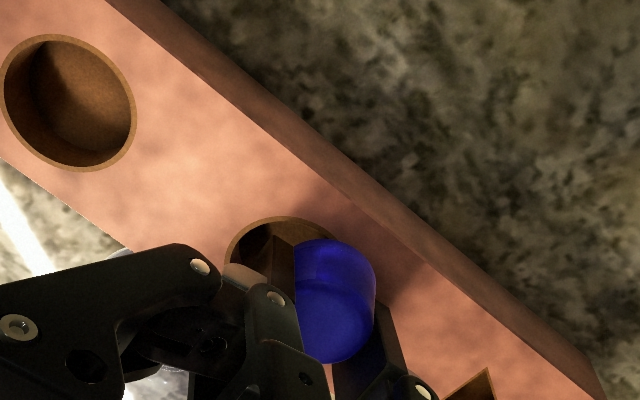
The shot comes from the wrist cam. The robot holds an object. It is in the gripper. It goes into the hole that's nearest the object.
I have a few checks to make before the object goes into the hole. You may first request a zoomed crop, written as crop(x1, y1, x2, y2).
crop(150, 40, 510, 400)
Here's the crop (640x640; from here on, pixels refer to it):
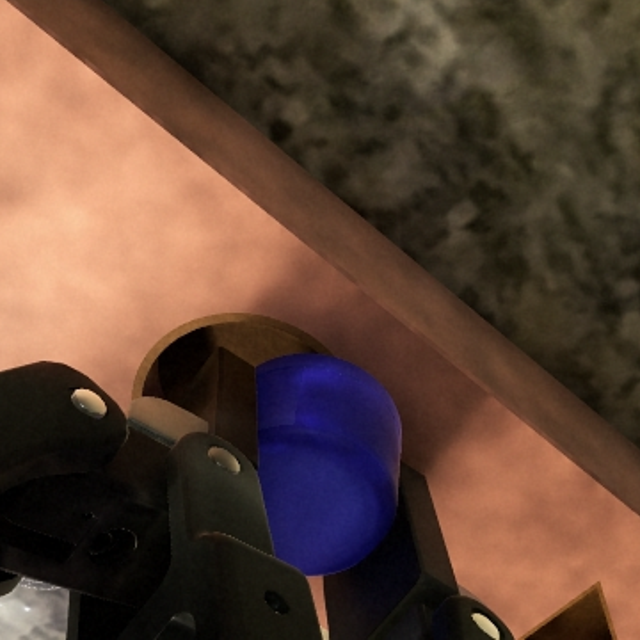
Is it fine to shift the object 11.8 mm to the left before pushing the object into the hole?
Yes. It's already straight, so go ahead.
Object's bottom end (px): (311, 429)
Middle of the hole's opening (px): (244, 414)
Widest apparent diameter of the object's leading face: 180 px
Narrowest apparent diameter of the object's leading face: 147 px
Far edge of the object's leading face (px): (295, 498)
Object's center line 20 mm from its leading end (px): (299, 504)
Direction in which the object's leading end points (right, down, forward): [0.10, -0.45, 0.89]
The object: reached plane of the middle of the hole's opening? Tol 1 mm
Yes
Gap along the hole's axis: 0.6 mm
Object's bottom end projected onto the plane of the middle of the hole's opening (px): (311, 427)
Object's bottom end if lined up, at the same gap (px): (244, 416)
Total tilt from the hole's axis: 0.7°
